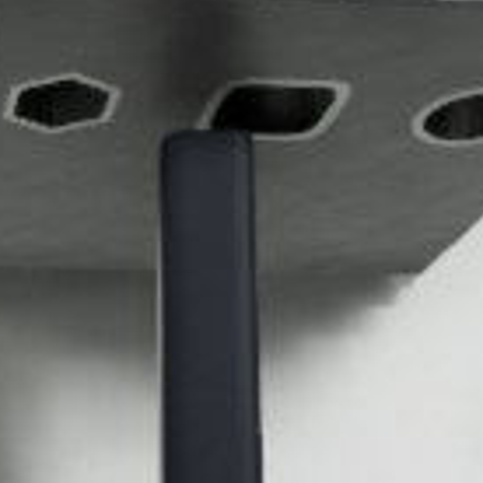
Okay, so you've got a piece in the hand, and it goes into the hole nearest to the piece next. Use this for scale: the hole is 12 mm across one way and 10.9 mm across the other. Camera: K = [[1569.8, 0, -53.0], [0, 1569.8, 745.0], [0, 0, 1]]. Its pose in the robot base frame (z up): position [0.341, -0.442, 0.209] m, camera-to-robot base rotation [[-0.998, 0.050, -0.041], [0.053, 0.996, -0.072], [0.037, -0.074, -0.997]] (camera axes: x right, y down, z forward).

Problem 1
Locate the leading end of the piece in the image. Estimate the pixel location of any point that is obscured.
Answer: (204, 142)
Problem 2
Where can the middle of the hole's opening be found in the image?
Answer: (271, 110)
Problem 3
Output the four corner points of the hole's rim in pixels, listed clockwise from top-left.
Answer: (231, 83), (344, 87), (308, 136), (203, 132)
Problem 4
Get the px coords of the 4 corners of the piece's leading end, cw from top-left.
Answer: (161, 129), (256, 125), (245, 155), (154, 159)
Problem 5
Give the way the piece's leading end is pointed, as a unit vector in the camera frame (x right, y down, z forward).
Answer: [-0.02, -1.00, -0.01]
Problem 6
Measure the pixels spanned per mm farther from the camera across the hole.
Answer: 4.3
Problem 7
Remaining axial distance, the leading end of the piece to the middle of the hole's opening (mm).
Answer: 4 mm
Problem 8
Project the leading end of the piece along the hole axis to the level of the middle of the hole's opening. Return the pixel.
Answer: (203, 109)
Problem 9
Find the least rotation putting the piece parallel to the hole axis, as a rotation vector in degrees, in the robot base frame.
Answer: [5, 0, 0]
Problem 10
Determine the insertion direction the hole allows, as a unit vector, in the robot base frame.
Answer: [-0.03, -1.00, 0.00]
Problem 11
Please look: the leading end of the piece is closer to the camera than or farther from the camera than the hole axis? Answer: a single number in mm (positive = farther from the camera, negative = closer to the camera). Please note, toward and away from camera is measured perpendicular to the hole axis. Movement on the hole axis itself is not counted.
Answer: -2
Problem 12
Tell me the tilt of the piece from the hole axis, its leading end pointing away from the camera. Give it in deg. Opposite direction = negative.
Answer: -5
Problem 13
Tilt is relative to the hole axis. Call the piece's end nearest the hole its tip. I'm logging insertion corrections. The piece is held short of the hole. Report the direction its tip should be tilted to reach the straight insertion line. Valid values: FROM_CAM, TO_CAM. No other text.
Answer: FROM_CAM
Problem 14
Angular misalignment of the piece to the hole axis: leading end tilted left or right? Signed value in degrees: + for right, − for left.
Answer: 1
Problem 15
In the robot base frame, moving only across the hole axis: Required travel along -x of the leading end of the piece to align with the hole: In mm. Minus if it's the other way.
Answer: 7
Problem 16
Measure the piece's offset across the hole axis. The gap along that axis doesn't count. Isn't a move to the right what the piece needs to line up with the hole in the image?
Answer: Yes
